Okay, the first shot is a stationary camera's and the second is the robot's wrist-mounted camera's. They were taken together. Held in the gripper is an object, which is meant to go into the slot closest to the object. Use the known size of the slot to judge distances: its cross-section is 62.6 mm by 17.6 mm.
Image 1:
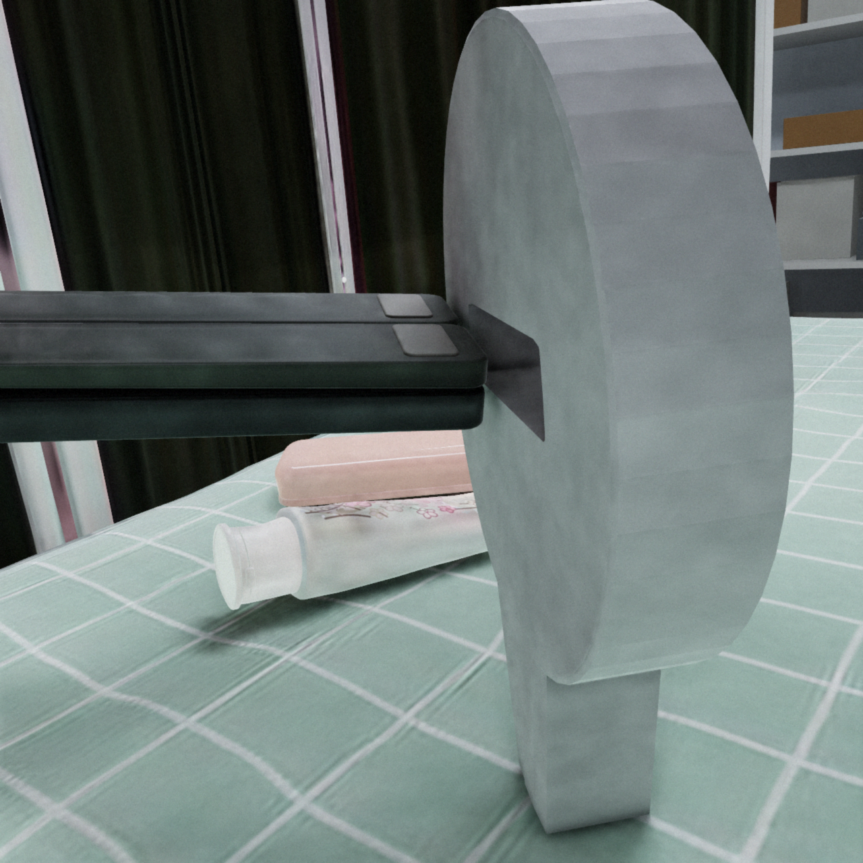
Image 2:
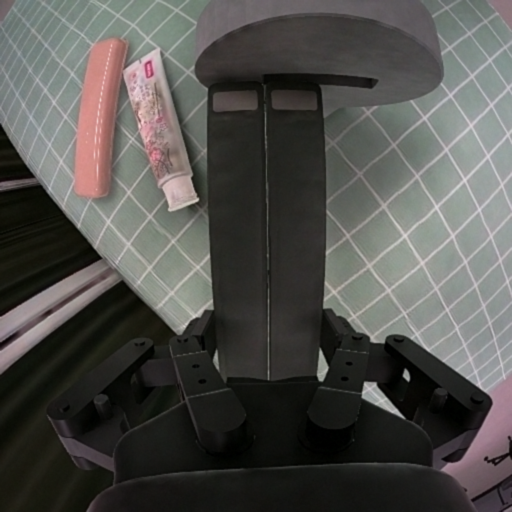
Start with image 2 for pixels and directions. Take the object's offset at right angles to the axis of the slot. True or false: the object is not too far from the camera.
False
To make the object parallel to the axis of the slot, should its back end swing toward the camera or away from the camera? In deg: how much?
Away, 6.8°
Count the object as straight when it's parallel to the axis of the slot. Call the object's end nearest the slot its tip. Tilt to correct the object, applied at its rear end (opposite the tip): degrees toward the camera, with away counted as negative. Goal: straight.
-6.8°
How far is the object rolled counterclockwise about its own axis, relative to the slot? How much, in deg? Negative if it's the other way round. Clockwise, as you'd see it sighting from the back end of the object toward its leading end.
-7.5
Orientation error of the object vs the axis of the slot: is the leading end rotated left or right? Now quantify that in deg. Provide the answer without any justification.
Left, 1.3°
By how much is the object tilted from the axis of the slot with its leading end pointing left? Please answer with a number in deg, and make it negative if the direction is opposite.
1.3
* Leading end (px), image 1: (461, 353)
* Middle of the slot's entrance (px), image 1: (500, 360)
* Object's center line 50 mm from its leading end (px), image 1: (249, 354)
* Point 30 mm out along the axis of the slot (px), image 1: (354, 378)
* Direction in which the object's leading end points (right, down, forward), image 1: [0.98, -0.02, 0.17]
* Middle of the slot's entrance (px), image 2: (319, 79)
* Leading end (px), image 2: (264, 85)
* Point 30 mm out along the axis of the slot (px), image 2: (321, 131)
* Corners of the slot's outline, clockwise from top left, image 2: (258, 74), (381, 79), (372, 89), (263, 84)
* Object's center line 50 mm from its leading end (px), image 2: (266, 172)
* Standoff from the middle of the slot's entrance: 2.6 mm
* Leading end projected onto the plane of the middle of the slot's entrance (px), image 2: (264, 81)
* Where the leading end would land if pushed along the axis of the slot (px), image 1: (472, 352)
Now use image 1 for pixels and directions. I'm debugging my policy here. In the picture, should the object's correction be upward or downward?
Downward
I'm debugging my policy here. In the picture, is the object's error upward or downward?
Upward
